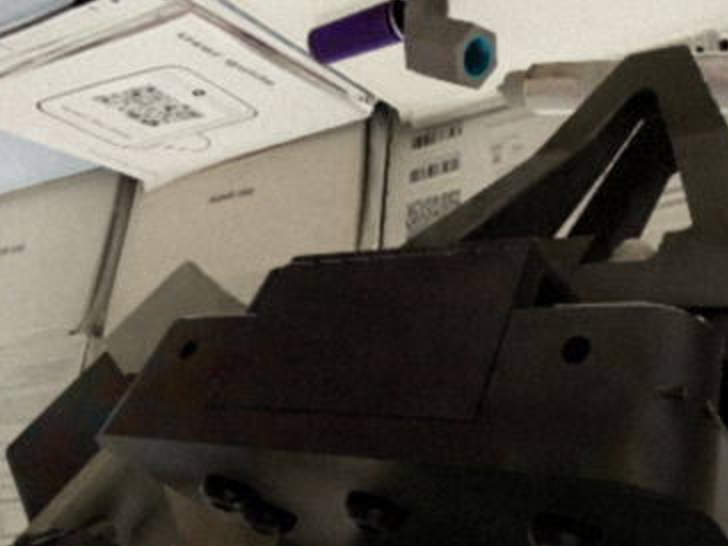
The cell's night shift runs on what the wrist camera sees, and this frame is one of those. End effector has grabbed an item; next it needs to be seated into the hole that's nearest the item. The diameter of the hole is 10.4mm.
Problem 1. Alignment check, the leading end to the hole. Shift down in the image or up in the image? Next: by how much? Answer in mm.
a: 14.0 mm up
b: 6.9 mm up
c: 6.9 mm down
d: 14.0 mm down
b
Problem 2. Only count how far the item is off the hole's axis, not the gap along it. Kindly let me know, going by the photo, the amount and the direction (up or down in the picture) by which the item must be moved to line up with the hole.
Up, 6.9 mm
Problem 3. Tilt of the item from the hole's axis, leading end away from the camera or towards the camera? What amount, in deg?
away, 3 degrees
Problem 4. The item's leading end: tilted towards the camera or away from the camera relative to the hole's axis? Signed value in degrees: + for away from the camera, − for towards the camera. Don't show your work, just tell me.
3
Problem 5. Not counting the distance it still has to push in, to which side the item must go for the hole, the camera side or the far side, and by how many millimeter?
To the far side, 2.3 mm.
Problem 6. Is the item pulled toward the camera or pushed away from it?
pulled
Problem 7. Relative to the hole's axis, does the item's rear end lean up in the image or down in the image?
up
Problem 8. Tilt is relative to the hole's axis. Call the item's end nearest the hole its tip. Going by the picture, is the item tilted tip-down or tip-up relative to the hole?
tip-down
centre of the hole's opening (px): x=477, y=57
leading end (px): x=497, y=89
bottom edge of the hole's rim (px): x=472, y=76
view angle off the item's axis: 50 degrees
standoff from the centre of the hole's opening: 10.9 mm
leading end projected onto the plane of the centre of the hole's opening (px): x=465, y=81
